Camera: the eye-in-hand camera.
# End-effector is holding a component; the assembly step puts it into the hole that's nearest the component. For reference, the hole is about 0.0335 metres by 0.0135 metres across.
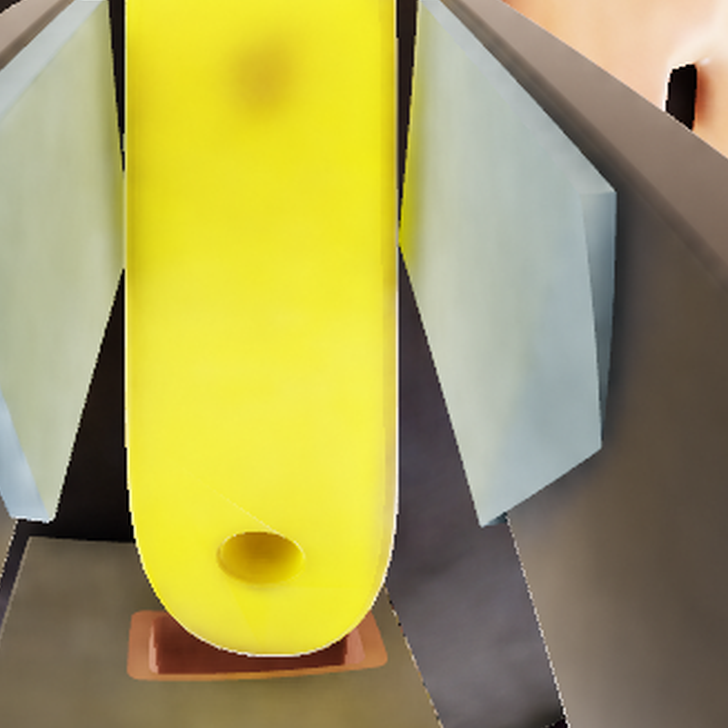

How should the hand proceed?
Tilt the component's rear end 7° to the far side, pivoting on its leading end. Roll it 10° counterclockwise, as seen from its rear end. Shift the component 1.7 mm left and 0.9 mm to the far side. Then push it straight in.
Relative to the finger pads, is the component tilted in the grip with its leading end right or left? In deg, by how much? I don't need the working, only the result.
0°
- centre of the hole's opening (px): (255, 642)
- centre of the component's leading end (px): (266, 629)
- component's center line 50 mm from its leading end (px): (264, 383)
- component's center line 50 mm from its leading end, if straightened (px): (271, 360)
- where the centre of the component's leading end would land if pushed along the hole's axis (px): (266, 646)
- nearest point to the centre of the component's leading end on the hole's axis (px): (255, 626)
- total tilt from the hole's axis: 7°
